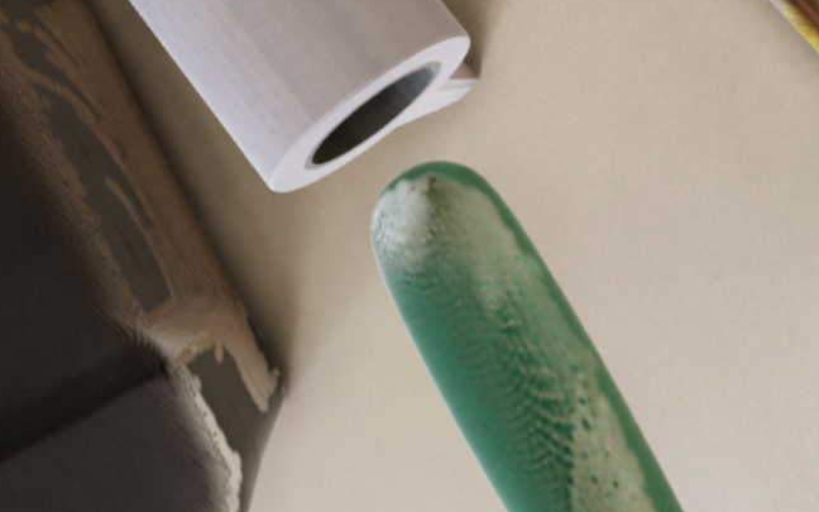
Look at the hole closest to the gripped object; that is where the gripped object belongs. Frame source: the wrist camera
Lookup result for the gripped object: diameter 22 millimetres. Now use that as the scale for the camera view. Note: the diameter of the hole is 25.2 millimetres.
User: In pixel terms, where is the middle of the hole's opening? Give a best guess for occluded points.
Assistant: (373, 116)
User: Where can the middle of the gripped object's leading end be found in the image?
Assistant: (406, 172)
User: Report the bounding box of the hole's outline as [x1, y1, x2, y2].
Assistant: [311, 67, 433, 164]
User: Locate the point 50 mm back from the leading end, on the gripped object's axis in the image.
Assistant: (585, 485)
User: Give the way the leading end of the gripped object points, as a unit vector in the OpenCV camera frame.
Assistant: [-0.48, -0.83, 0.27]
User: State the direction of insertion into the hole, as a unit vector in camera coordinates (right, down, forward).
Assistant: [-0.61, -0.78, 0.14]
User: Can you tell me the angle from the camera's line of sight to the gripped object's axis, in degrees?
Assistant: 75°
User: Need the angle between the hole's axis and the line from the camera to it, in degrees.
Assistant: 78°
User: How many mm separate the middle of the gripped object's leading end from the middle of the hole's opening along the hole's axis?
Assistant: 13 mm
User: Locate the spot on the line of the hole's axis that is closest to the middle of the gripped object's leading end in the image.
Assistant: (421, 177)
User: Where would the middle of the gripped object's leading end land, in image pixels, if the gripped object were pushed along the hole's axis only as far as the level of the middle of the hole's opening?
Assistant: (354, 105)
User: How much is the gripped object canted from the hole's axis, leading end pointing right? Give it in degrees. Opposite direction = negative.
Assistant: 8
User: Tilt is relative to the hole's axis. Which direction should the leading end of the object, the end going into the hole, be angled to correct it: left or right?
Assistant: left
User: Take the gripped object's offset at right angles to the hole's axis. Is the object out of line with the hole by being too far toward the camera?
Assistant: Yes
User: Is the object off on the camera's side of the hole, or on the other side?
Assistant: the camera's side
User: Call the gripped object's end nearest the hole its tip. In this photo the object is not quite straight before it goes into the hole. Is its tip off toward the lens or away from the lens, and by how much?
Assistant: Away from the lens, 8°
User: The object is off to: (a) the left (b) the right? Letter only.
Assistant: a
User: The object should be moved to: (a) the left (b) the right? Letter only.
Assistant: b
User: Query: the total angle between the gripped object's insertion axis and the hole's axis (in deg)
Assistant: 11°
